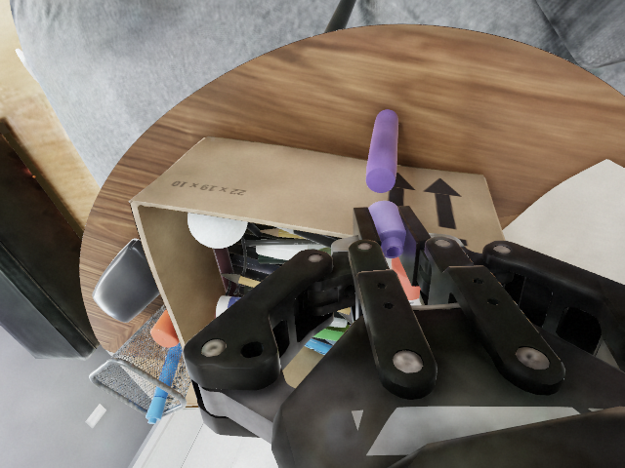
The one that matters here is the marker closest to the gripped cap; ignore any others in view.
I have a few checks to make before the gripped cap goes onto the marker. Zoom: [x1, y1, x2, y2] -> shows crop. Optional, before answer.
[340, 120, 500, 280]
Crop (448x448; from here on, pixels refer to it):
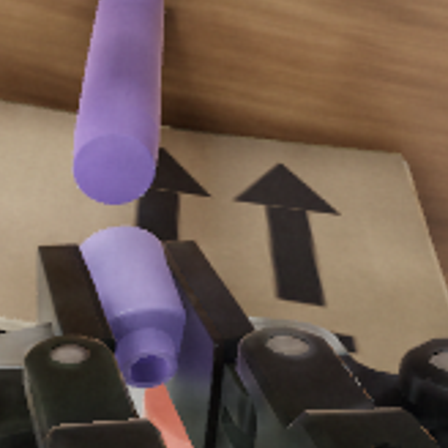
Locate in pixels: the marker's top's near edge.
(118, 133)
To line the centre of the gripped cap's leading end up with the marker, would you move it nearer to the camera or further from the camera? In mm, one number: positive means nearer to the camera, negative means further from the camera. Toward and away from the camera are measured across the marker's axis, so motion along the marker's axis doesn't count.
2.5
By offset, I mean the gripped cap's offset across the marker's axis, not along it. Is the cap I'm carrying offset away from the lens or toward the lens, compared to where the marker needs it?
It's offset away from the lens.
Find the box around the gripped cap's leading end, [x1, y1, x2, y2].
[71, 223, 164, 293]
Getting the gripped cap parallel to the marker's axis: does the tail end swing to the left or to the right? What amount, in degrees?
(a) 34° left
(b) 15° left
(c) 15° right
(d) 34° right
b
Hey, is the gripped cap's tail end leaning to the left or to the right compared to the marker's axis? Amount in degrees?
right, 15°
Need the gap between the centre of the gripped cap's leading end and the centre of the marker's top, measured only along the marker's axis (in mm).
26.3 mm
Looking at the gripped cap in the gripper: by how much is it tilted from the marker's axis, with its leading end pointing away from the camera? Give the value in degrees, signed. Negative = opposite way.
-7
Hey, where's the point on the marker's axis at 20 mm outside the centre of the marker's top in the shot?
(104, 225)
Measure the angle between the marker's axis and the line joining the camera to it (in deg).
29°
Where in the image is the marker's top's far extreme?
(108, 205)
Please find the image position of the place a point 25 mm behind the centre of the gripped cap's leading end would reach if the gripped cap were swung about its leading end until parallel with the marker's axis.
(105, 351)
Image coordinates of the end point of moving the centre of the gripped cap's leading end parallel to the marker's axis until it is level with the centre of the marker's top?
(127, 183)
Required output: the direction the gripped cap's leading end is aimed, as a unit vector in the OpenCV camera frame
[-0.03, -0.70, 0.71]
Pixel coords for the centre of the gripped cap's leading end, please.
(117, 259)
